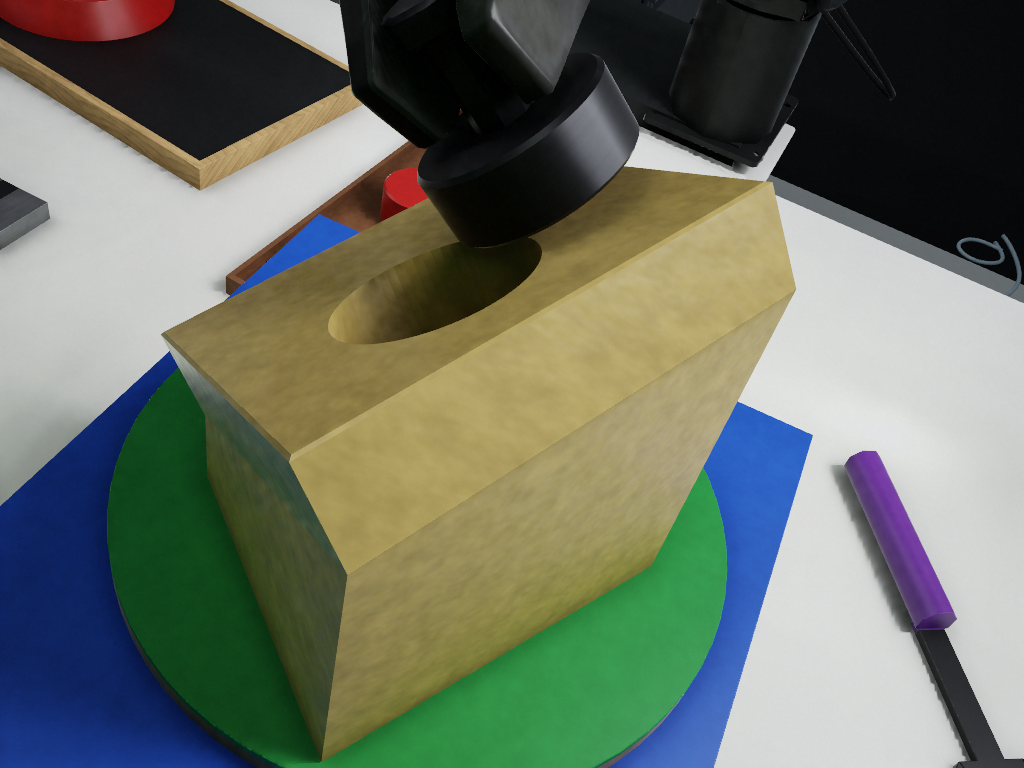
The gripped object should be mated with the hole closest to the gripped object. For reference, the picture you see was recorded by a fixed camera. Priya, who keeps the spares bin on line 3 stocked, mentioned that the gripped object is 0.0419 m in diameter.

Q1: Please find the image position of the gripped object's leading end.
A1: (546, 182)
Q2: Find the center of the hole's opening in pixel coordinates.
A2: (433, 285)
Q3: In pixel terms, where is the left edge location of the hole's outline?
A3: (328, 324)
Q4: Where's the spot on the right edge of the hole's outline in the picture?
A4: (540, 246)
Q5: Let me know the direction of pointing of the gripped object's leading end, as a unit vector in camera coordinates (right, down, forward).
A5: [0.52, 0.71, 0.48]
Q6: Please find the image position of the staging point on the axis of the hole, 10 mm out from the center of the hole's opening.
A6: (414, 237)
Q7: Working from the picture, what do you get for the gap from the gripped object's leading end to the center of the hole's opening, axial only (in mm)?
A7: 6
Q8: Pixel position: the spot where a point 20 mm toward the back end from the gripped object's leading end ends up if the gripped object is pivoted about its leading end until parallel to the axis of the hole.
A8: (514, 85)
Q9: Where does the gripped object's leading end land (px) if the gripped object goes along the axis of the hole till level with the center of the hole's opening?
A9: (556, 212)
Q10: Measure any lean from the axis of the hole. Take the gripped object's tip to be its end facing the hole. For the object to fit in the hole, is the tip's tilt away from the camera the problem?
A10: Yes
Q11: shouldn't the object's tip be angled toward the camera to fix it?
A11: yes
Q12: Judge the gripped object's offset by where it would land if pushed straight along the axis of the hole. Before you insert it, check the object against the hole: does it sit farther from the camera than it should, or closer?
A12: Farther
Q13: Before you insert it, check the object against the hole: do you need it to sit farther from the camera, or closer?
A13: Closer
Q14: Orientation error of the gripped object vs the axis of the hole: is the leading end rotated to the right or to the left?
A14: Right
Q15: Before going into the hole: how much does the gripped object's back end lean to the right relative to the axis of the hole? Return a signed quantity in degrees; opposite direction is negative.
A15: -13
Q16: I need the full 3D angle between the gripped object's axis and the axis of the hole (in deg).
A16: 14
